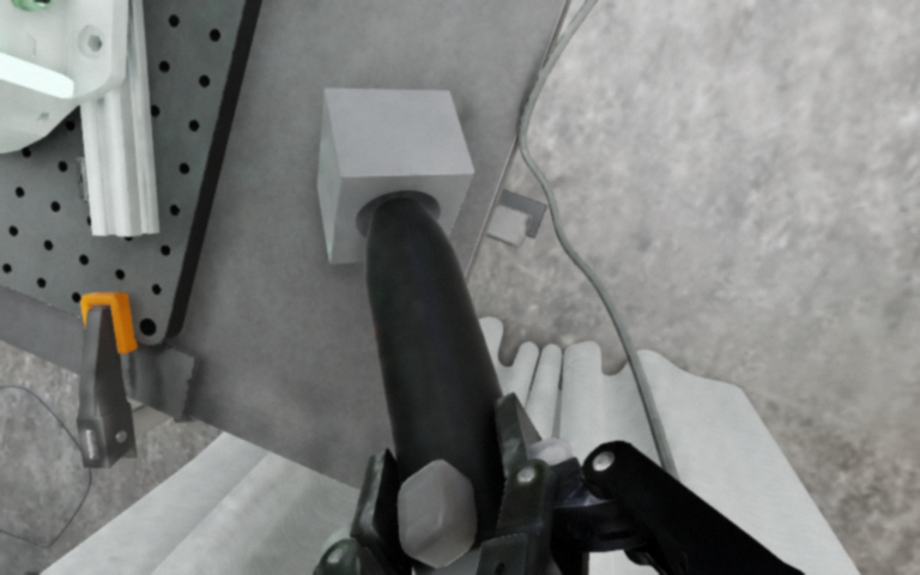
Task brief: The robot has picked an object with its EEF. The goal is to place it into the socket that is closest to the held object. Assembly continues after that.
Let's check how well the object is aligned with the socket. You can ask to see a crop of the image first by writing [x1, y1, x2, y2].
[100, 0, 640, 540]
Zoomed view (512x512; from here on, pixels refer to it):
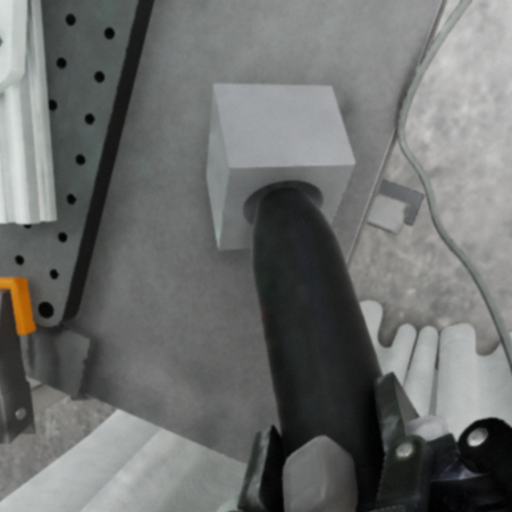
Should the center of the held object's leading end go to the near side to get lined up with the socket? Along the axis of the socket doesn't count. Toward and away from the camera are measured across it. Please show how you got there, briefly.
Leading end at (284, 205), socket at (283, 206)
Gap along the axis ≈ 3.6 mm
Pushed straight in, it lands at (282, 199)
Its miss has a component of 6.9 px to the near side
Scale that way ≈ 1.21 px/mm
Offset = 6.9 / 1.21 = 5.7 mm
=> no
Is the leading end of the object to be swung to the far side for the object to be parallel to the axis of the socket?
no
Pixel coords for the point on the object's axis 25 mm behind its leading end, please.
(293, 243)
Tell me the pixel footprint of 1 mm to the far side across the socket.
1.2
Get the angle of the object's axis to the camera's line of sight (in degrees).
42 degrees
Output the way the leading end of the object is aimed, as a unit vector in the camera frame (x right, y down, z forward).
[-0.22, -0.73, 0.64]
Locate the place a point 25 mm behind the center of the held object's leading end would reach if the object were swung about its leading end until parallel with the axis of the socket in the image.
(294, 251)
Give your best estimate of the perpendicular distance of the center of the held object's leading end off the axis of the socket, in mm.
5.7 mm
